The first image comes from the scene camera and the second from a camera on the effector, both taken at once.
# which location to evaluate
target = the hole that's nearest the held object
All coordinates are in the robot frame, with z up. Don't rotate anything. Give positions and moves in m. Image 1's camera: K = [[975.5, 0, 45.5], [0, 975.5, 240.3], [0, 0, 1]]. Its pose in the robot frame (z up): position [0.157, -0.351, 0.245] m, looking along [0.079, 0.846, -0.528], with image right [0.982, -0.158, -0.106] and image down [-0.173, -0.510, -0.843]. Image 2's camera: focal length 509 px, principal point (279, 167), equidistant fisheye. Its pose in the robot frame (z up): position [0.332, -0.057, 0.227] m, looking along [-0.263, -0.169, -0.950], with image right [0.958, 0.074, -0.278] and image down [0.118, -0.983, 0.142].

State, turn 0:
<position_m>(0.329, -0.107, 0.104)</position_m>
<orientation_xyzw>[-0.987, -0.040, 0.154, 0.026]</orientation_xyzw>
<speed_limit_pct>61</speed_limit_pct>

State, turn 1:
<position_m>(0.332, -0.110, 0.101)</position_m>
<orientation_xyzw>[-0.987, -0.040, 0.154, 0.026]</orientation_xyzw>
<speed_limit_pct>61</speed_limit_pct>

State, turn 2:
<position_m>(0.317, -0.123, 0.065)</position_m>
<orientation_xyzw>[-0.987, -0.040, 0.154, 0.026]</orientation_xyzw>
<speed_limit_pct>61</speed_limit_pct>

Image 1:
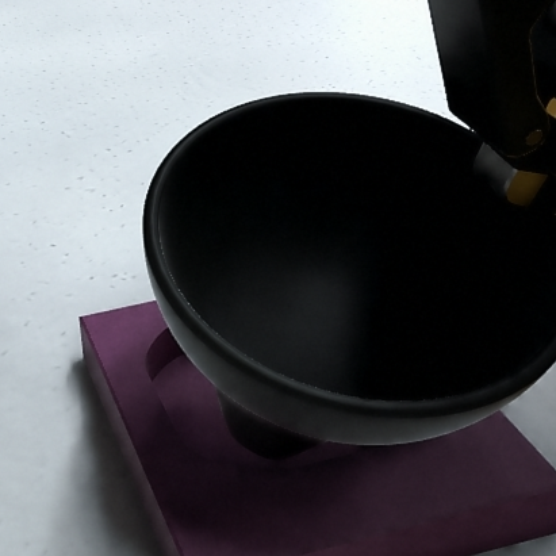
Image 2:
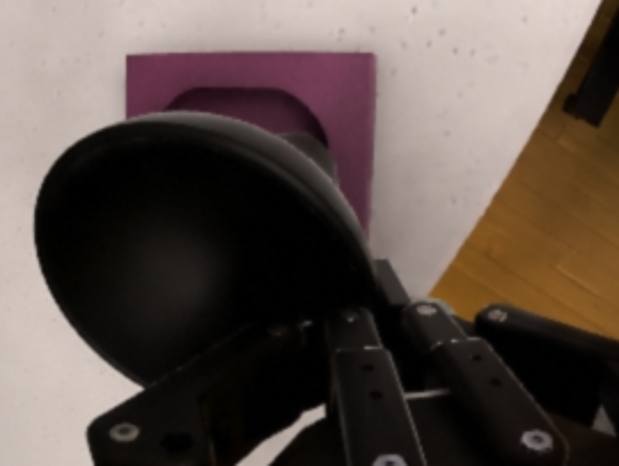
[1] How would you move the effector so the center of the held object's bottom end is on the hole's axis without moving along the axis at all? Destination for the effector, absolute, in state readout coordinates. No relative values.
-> (0.307, -0.116, 0.065)
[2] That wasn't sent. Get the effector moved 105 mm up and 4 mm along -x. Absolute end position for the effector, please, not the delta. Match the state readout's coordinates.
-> (0.313, -0.123, 0.170)
